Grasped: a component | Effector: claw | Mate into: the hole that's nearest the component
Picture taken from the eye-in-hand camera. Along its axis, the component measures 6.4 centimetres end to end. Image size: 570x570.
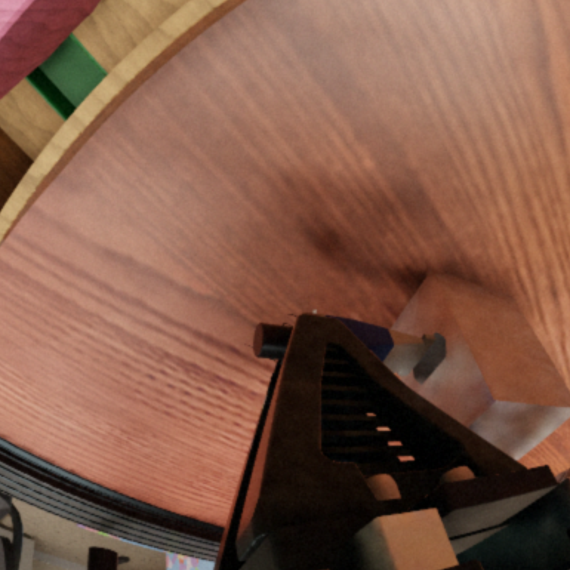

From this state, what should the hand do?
Tilt the component's tail end 5° toward the top of the picture and 4° away from the viewer, pivoting on its leading end. Then guide it straight in.
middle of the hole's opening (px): [428, 358]
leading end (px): [420, 356]
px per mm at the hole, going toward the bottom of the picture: 2.5
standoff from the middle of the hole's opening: 4.3 mm
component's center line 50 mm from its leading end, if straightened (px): [297, 331]
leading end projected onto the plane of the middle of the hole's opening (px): [429, 357]
